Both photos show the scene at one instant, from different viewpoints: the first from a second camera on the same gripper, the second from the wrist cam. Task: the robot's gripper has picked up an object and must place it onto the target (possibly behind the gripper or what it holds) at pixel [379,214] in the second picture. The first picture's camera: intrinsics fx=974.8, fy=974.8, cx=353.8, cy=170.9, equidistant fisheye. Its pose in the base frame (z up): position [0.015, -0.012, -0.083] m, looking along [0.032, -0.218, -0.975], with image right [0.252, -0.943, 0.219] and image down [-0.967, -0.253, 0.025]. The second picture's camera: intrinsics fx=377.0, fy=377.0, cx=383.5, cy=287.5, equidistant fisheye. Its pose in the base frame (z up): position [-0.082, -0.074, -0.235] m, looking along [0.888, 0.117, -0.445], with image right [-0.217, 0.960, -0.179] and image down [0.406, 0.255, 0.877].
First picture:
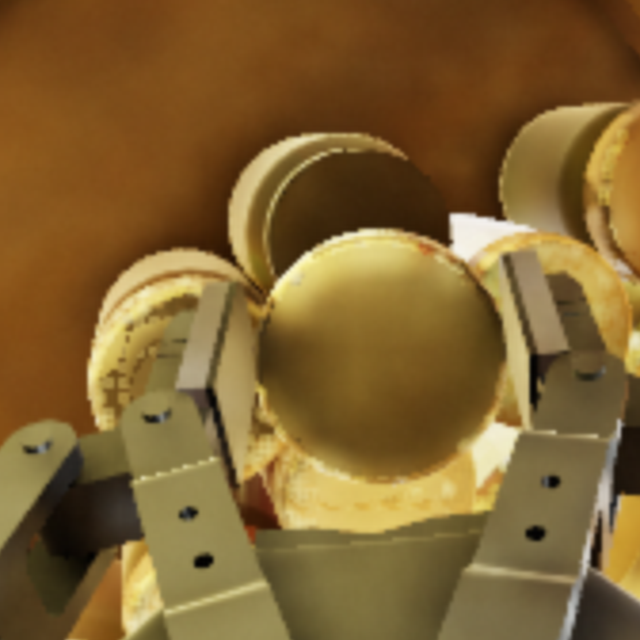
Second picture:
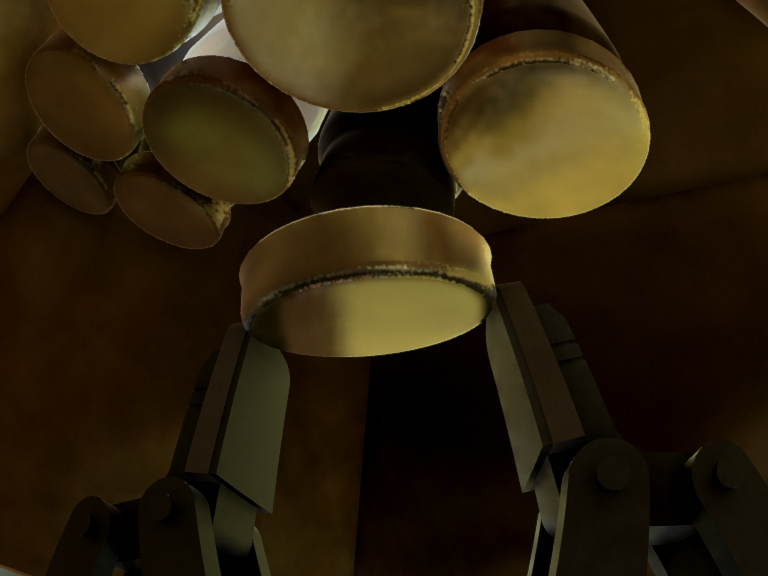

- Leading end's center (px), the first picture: (381, 355)
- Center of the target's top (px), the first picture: (365, 241)
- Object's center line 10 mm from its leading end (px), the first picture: (379, 363)
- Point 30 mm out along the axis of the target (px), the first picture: (398, 256)
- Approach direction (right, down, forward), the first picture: [-0.22, -0.03, 0.98]
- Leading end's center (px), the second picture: (366, 278)
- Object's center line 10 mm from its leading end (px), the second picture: (370, 324)
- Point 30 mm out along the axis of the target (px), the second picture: (358, 305)
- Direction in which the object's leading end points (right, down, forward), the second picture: [-0.10, -0.91, 0.40]
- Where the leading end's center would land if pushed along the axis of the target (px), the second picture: (392, 167)
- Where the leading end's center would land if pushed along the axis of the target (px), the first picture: (347, 327)
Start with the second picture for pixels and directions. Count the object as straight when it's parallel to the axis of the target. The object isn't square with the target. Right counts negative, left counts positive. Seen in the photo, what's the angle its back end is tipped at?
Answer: -16°
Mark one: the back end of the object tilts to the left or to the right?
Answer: right
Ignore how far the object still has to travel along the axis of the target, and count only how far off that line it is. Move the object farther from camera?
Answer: Yes
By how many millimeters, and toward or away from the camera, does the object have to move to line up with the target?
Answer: 20 mm away from the camera.
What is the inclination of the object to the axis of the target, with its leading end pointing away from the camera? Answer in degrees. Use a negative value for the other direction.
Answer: -1
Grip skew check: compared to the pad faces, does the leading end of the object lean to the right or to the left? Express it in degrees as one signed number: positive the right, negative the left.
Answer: 0
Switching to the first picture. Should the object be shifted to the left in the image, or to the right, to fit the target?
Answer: It should be shifted to the right.
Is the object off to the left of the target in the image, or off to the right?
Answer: It's off to the left.
